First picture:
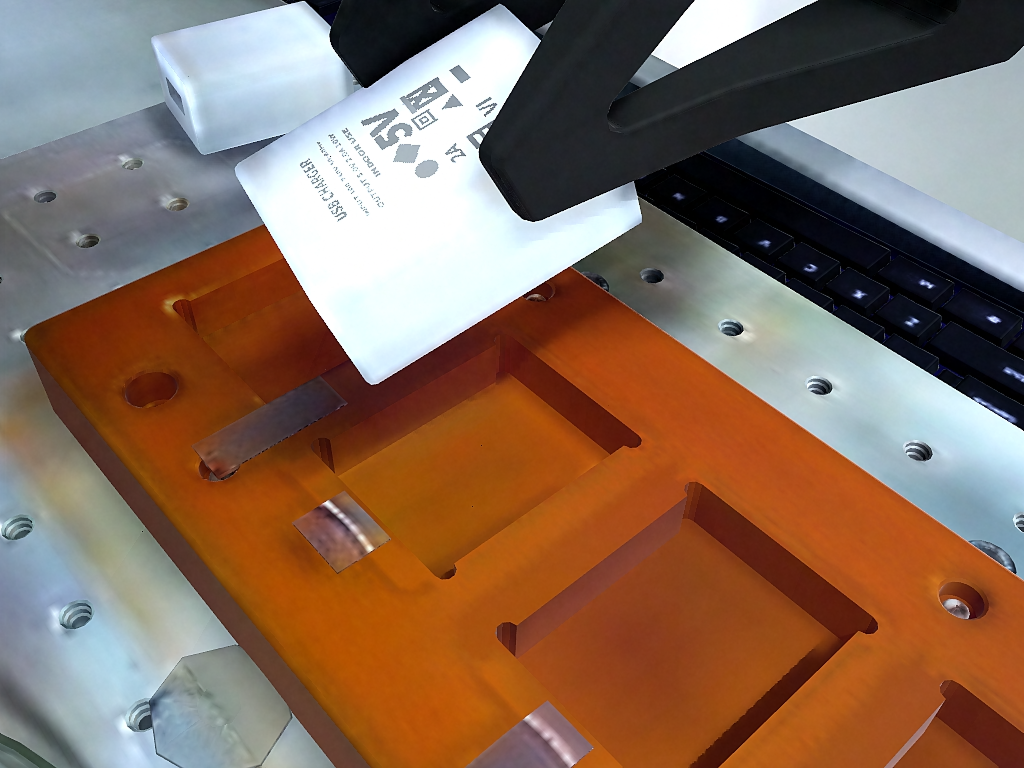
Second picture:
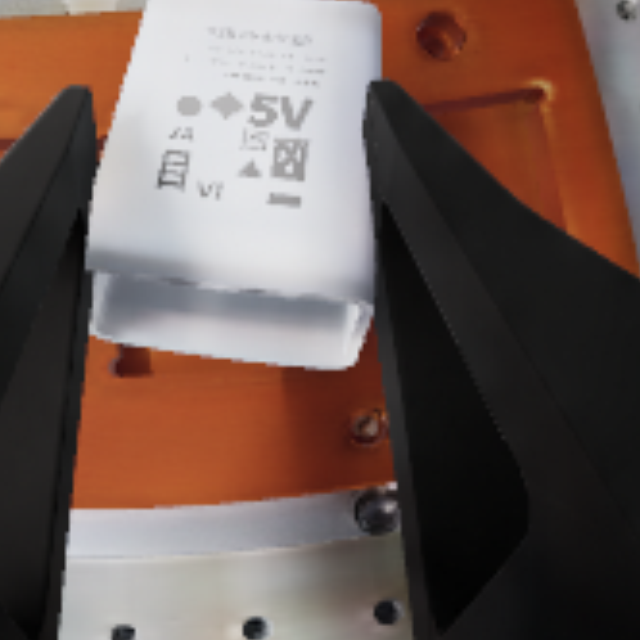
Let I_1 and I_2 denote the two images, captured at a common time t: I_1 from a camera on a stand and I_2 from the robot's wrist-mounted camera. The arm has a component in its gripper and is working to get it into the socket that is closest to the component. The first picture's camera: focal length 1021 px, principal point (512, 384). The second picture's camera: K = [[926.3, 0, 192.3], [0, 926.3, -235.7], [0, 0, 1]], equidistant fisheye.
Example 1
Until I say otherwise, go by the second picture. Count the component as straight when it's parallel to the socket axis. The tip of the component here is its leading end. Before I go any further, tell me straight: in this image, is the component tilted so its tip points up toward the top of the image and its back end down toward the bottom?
No

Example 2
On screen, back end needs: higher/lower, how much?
Lower, 19.4°

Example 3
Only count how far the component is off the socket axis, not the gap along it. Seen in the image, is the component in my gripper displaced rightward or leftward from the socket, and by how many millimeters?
Rightward, 4.9 mm

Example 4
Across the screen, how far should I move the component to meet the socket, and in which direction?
4.9 mm to the left

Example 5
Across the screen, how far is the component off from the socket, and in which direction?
4.9 mm to the right

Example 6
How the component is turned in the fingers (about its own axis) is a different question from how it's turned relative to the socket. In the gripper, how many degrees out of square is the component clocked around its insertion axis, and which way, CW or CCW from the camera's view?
9.0° CW

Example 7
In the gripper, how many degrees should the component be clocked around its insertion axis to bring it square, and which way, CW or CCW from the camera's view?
9.0° CCW

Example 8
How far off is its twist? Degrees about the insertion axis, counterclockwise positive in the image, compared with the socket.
-13.3
